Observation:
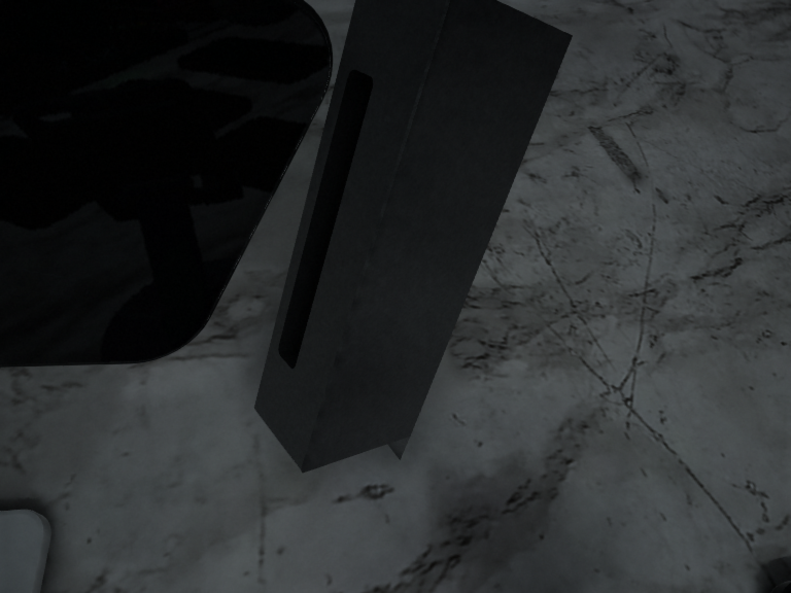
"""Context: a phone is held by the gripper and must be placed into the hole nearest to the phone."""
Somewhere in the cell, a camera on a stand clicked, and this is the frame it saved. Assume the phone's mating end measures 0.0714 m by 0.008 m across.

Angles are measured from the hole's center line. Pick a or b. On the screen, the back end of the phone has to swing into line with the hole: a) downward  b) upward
a
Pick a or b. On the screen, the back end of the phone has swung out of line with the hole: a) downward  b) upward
b
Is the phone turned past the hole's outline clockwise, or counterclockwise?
clockwise
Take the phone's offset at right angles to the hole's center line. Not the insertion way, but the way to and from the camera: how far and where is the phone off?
12 mm too close to the camera
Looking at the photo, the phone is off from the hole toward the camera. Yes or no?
Yes
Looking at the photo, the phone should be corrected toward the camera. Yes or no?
No
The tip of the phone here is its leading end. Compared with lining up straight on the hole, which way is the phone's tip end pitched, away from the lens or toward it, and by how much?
Away from the lens, 7°
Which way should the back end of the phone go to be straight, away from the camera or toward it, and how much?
Away from the camera, 7 degrees.
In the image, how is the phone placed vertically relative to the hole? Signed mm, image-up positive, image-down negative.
+5 mm
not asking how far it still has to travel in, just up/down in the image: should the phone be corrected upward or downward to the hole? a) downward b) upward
a
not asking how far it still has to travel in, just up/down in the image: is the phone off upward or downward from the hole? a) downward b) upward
b
